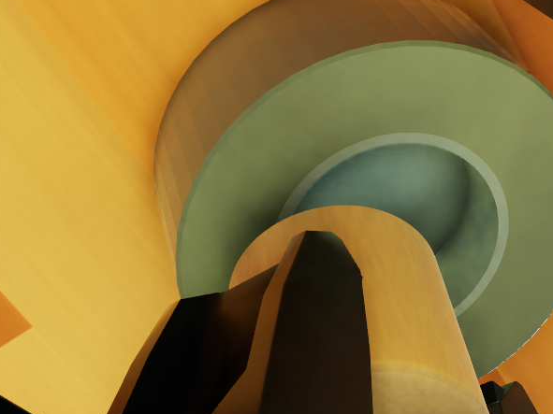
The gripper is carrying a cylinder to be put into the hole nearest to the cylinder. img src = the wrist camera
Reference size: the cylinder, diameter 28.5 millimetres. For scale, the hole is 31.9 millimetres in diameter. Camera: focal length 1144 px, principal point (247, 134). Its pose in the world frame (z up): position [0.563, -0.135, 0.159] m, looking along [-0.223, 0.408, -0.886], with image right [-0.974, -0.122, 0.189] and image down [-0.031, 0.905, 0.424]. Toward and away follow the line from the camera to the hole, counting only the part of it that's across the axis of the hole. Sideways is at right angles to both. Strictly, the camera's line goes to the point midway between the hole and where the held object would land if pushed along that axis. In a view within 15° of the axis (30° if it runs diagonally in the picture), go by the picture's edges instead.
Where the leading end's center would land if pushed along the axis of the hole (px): (320, 261)
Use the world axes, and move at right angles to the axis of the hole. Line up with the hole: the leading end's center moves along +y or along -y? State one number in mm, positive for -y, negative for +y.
3
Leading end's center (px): (334, 290)
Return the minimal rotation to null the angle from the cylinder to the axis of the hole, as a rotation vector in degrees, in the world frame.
[7, -6, 0]
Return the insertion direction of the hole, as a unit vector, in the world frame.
[0.00, 0.00, -1.00]
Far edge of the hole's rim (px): (431, 323)
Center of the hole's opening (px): (391, 244)
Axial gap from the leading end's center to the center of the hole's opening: 7 mm
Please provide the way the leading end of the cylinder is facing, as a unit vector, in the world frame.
[-0.10, -0.13, -0.99]
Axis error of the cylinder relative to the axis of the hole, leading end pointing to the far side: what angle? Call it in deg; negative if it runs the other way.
-3.1
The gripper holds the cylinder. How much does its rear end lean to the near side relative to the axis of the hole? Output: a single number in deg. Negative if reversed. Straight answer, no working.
-3.1
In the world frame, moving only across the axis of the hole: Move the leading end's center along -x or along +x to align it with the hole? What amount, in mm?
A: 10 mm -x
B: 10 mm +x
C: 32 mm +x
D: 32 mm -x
A
